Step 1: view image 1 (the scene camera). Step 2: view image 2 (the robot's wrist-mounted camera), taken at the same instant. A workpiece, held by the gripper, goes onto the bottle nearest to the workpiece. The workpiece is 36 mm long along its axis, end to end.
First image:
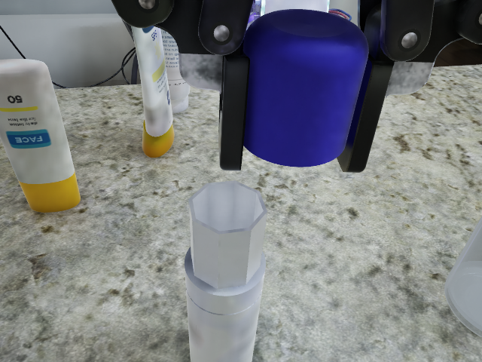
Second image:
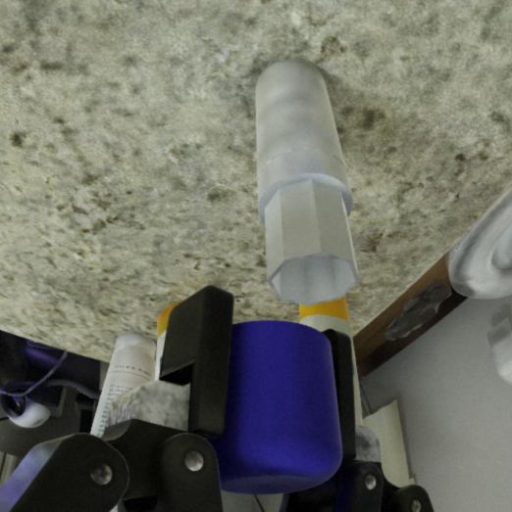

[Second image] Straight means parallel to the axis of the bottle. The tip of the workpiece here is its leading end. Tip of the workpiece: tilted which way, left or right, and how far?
2° to the left

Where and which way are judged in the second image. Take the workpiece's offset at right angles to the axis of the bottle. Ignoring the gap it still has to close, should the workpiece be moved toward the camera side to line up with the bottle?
No
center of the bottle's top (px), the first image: [227, 205]
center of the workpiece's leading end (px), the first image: [291, 133]
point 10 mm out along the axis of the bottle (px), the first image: [228, 184]
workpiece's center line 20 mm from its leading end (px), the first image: [300, 77]
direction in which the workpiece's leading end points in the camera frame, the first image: [-0.05, 0.76, 0.65]
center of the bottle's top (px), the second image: [314, 281]
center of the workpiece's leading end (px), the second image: [262, 354]
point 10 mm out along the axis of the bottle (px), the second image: [316, 307]
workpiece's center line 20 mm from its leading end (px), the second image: [265, 424]
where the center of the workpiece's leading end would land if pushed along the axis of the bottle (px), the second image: [262, 261]
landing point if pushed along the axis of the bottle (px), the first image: [279, 204]
